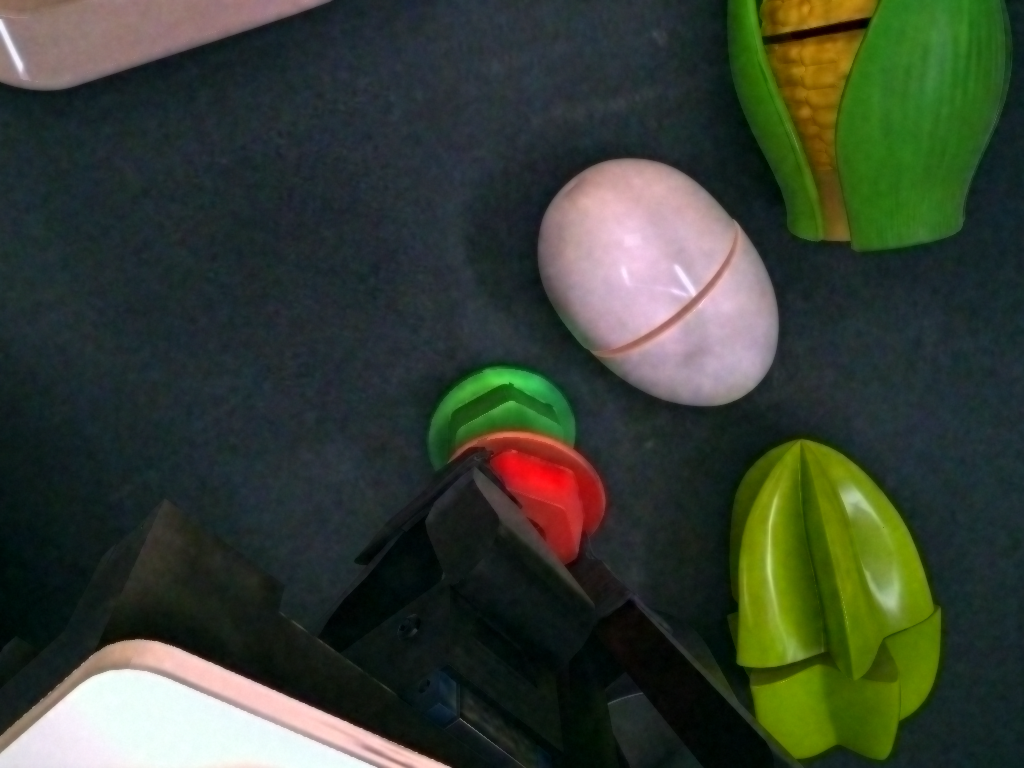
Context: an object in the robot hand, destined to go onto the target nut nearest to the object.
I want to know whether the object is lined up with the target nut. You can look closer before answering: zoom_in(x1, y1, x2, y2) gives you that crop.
zoom_in(420, 370, 660, 610)
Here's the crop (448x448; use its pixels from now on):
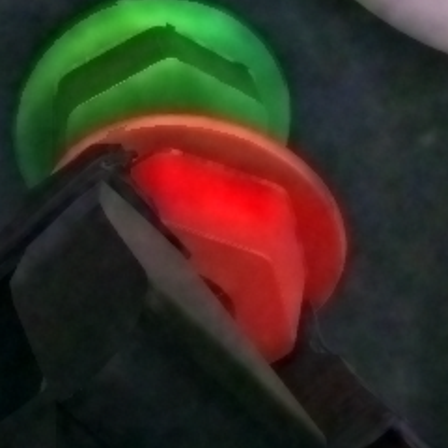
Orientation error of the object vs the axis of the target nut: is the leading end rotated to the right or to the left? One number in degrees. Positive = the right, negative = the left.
22
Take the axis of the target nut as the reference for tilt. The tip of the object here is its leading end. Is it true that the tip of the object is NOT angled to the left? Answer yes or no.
yes
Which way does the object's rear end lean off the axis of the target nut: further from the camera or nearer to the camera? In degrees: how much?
further, 11°
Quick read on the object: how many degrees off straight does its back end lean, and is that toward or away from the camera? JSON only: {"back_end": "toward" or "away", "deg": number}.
{"back_end": "away", "deg": 11}
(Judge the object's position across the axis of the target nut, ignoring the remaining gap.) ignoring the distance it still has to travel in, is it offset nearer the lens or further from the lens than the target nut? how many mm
further from the lens, 3.1 mm
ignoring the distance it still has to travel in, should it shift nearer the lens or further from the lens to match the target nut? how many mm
nearer the lens, 3.1 mm
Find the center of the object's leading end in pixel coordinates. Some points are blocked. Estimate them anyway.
(193, 227)
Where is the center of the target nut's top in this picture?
(166, 166)
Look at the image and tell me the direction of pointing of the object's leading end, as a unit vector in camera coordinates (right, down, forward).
[0.16, -0.60, 0.78]
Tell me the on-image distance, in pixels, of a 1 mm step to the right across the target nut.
8.6
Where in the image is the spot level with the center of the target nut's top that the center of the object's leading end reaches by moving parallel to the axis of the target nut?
(178, 186)
